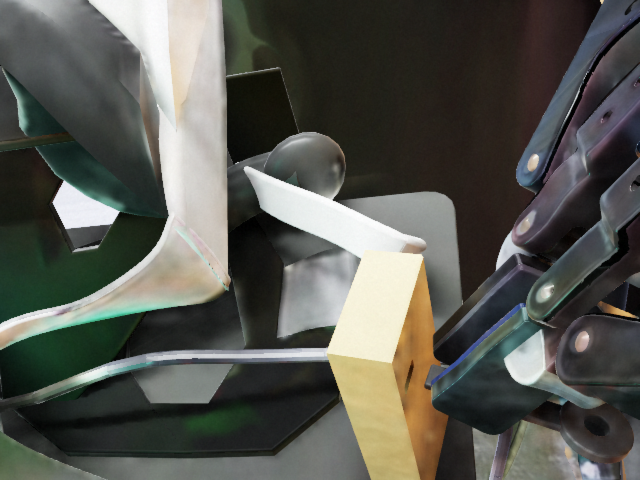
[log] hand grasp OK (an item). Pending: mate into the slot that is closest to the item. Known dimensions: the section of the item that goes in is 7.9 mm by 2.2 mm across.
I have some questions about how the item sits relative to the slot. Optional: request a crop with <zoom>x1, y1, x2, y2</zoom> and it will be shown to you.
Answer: <zoom>370, 330, 470, 430</zoom>
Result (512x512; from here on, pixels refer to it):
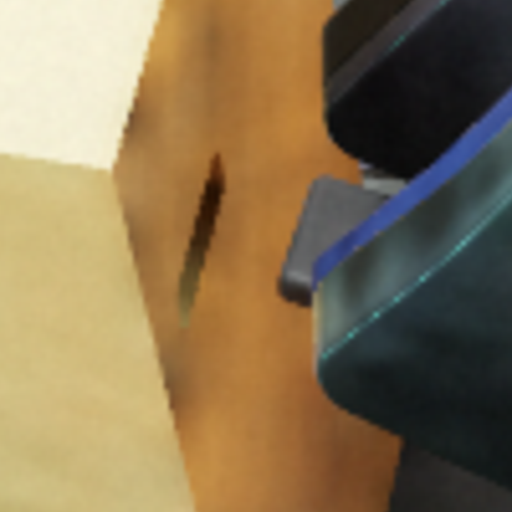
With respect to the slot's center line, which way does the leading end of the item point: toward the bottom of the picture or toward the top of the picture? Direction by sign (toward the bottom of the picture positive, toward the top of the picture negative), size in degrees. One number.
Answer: -9
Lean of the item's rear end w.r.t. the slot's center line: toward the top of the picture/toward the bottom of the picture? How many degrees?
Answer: down, 9°
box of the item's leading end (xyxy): [272, 164, 313, 302]
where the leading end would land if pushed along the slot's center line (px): (214, 220)
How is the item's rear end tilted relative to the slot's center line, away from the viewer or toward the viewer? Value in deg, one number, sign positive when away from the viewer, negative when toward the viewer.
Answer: 10
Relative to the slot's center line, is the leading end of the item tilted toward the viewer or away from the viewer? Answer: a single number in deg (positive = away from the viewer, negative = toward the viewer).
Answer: -10
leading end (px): (293, 232)
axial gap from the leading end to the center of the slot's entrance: 4.2 mm
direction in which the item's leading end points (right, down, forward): [-0.94, -0.27, 0.23]
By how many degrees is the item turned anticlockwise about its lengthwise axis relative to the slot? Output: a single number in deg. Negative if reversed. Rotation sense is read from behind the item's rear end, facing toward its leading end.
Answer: -9
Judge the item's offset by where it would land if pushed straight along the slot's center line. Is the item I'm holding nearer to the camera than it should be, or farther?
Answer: It's farther than it should be.
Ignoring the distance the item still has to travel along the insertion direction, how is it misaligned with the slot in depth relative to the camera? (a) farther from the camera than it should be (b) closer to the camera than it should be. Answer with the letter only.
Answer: a
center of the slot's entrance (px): (200, 239)
